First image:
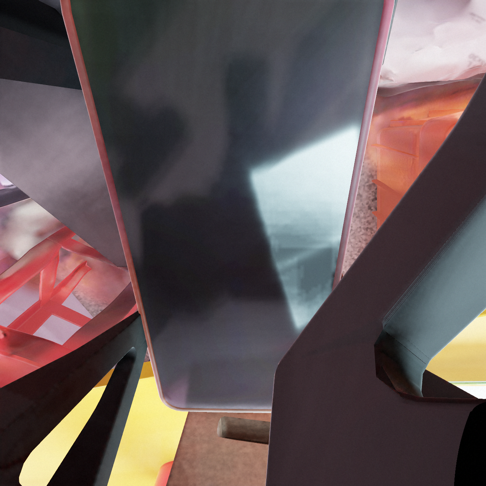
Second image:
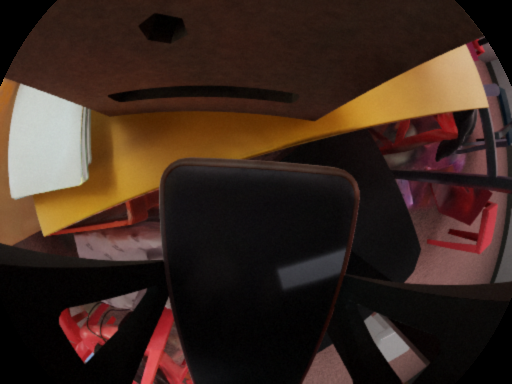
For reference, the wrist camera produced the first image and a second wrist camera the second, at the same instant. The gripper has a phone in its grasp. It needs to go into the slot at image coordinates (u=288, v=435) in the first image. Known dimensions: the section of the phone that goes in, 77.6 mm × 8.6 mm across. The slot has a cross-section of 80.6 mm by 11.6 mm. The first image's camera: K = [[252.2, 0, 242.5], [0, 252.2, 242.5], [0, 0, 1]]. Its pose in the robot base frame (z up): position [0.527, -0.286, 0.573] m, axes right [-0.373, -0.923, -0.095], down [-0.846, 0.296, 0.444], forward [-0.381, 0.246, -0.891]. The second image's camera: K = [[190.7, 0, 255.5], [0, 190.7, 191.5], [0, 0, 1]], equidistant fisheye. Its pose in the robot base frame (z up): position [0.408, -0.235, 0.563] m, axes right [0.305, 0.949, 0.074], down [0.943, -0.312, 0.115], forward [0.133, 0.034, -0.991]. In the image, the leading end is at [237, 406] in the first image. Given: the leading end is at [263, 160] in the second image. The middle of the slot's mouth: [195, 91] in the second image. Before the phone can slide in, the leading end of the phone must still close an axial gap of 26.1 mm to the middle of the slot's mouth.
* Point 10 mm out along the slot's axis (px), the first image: [289, 425]
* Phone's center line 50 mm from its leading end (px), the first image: [236, 333]
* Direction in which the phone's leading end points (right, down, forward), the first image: [0.01, 0.90, 0.43]
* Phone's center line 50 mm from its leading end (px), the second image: [254, 283]
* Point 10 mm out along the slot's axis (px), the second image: [192, 115]
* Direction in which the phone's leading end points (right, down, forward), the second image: [0.07, -0.99, -0.12]
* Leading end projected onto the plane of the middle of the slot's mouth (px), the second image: [267, 92]
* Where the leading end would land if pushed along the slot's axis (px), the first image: [238, 434]

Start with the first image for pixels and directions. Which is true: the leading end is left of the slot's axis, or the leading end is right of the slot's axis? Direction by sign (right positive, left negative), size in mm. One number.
-27.6

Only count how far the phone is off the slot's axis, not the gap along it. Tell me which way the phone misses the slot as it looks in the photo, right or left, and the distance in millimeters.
Left, 27.6 millimeters

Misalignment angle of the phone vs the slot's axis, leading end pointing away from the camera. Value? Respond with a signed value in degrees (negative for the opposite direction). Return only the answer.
-1

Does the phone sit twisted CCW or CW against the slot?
It sits twisted 6° CCW.

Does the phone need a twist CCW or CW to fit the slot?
It needs a 6° twist CW.

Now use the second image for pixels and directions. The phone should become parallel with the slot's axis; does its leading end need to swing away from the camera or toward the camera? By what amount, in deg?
Away, 1°
